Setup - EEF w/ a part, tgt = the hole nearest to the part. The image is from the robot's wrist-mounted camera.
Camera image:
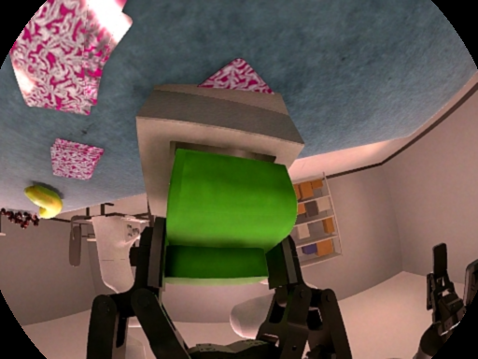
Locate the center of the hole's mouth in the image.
[215, 183]

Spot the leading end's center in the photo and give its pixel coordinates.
[222, 192]

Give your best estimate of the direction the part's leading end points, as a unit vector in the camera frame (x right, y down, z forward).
[-0.10, -0.75, 0.65]

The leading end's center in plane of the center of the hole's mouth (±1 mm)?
no

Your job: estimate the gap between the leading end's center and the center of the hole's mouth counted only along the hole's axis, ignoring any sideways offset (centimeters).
1.01 cm

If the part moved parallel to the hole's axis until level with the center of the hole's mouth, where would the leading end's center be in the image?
[221, 179]

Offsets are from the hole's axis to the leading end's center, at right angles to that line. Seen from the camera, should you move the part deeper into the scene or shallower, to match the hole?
Deeper

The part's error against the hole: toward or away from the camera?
Toward

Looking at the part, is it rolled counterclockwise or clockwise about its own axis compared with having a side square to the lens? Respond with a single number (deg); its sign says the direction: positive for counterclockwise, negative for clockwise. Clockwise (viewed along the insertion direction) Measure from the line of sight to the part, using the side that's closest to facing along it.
-15
